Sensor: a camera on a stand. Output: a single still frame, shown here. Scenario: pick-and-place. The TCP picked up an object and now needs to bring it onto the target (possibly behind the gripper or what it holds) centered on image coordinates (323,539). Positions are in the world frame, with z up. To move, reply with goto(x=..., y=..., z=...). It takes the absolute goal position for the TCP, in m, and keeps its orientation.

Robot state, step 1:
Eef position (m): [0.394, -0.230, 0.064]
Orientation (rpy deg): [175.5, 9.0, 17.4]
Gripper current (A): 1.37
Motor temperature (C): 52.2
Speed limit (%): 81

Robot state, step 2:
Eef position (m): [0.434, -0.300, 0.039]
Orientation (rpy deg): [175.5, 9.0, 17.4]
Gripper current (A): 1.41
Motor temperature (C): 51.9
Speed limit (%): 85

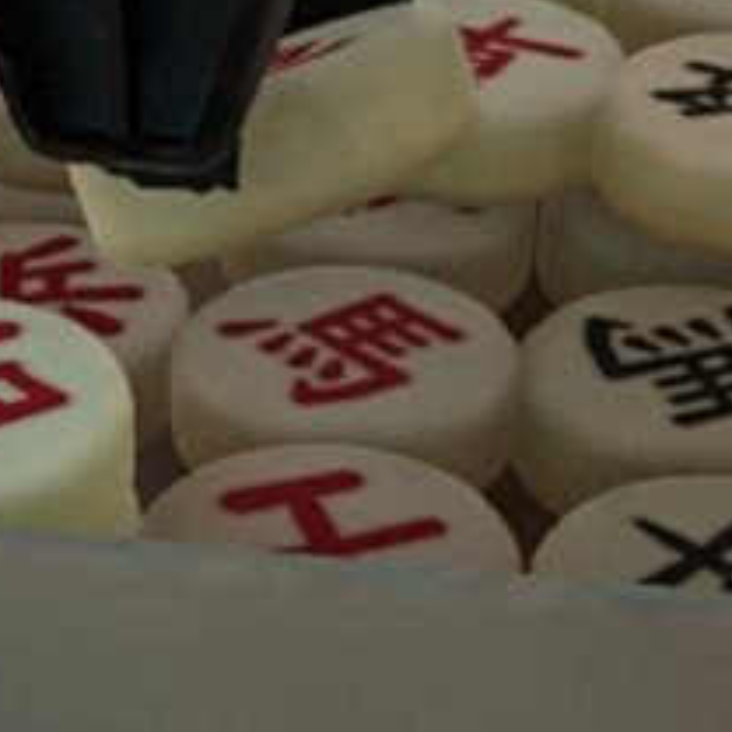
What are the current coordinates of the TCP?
[0.434, -0.300, 0.039]
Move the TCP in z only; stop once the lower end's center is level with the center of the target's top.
goto(x=0.434, y=-0.300, z=0.020)
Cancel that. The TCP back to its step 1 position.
goto(x=0.394, y=-0.230, z=0.064)
